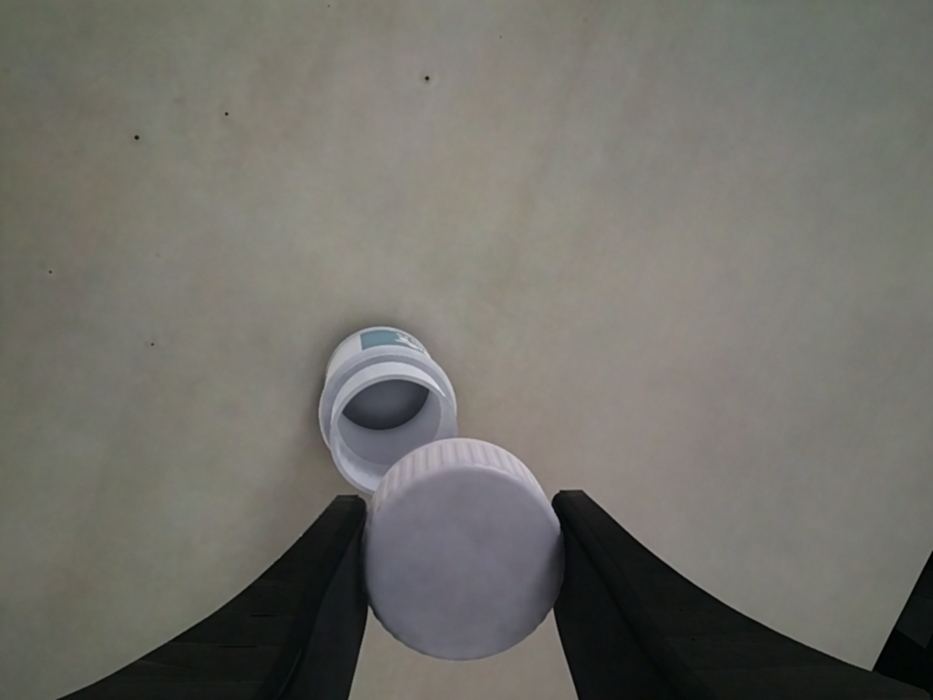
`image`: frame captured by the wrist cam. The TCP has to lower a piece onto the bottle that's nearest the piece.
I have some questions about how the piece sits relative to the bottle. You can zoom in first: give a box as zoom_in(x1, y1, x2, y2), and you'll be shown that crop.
zoom_in(270, 270, 700, 700)
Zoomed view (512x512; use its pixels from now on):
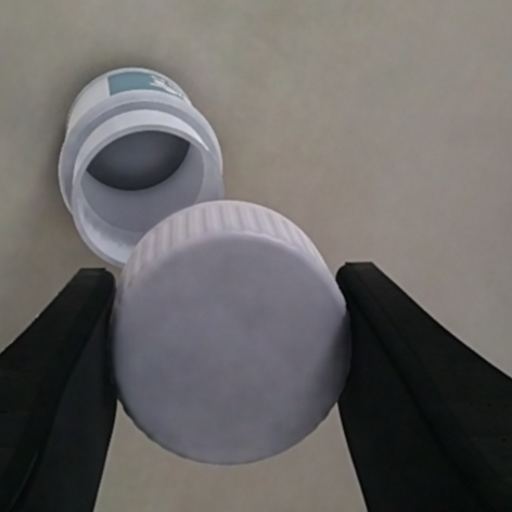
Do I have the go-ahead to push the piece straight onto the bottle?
No. Swing the piece's rear end 5° to the right and 6° away from the viewer, pivoting on its leading end. Shift the piece 6.9 mm to the left and 12.2 mm toward the viewer. Then push it straight on.
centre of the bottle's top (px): (149, 199)
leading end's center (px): (224, 304)
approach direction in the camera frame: [-0.19, -0.15, 0.97]
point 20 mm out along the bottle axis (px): (157, 232)
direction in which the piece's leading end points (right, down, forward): [-0.07, -0.08, 0.99]
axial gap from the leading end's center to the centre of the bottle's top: 30.1 mm
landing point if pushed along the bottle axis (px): (199, 241)
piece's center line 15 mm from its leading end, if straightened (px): (242, 348)
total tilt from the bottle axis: 8°
